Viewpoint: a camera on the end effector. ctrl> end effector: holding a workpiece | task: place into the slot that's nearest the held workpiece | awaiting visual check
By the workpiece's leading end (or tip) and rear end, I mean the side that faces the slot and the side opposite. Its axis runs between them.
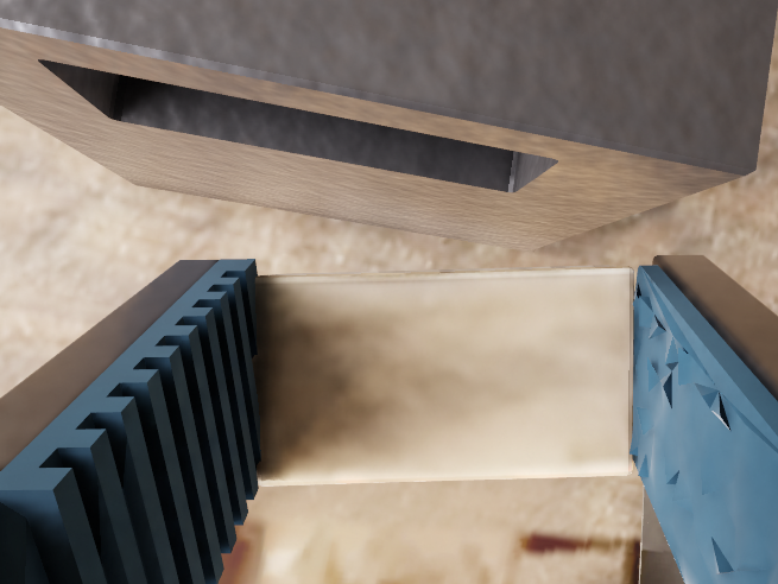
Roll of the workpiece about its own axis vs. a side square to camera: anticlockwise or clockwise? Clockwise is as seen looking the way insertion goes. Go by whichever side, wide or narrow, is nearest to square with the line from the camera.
Anticlockwise
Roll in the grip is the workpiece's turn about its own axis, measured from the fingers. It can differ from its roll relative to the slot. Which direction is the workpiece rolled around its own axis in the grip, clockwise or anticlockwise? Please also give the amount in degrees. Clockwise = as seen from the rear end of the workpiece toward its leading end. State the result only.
Anticlockwise, 0.5°
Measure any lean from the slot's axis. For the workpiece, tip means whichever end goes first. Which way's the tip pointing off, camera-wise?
Toward the camera.
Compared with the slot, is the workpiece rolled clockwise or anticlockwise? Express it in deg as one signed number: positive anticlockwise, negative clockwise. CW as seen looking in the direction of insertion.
+9.5
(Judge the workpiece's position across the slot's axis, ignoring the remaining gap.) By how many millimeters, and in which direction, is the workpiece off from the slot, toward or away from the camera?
11.5 mm away from the camera
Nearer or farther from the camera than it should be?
farther
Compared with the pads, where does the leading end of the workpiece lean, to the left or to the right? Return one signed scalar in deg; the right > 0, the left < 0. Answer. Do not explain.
-1.2
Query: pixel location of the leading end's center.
(442, 269)
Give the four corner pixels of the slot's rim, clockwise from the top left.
(34, 57), (561, 160), (515, 193), (110, 119)
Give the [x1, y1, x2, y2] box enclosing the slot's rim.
[34, 57, 561, 193]
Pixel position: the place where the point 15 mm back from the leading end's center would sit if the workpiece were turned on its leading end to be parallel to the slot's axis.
(424, 389)
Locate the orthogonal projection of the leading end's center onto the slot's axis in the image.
(304, 237)
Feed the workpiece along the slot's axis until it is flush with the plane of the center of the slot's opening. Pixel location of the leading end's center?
(454, 186)
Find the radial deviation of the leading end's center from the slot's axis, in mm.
19.4 mm
